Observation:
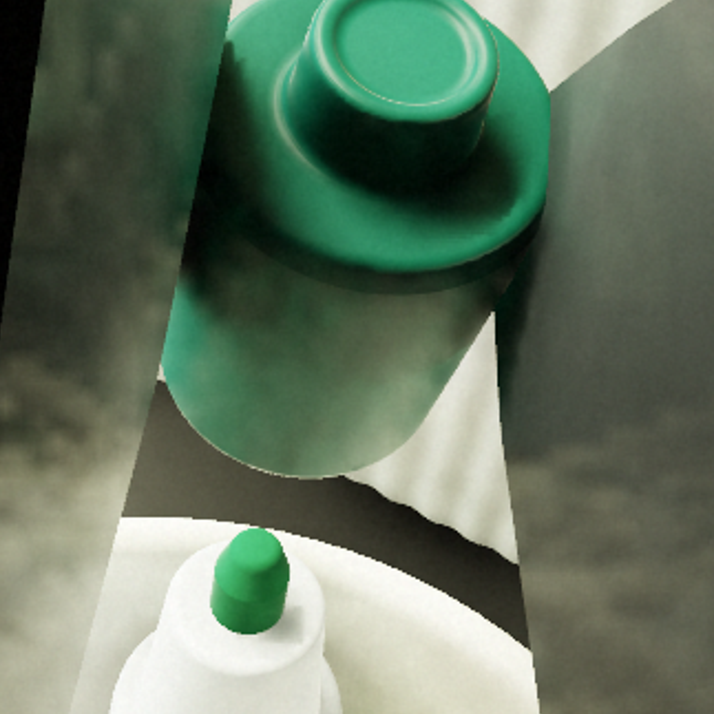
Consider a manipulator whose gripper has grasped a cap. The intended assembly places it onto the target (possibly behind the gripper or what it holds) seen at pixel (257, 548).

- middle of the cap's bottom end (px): (300, 356)
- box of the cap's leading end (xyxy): [158, 239, 437, 483]
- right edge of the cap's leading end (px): (438, 388)
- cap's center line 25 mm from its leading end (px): (380, 98)
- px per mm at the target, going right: 15.0
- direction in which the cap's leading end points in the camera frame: [-0.22, 0.57, 0.79]
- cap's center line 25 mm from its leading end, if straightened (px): (355, 89)
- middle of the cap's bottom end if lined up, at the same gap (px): (287, 395)
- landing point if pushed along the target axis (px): (268, 511)
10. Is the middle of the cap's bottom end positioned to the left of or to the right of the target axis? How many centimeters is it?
0.0 cm
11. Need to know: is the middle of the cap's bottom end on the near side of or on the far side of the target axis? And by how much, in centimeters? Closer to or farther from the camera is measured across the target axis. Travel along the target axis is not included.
far side, 0.3 cm
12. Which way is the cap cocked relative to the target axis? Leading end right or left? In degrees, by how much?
left, 3 degrees
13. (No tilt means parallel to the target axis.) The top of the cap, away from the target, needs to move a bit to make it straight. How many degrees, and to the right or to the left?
3° to the left
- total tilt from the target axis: 3 degrees
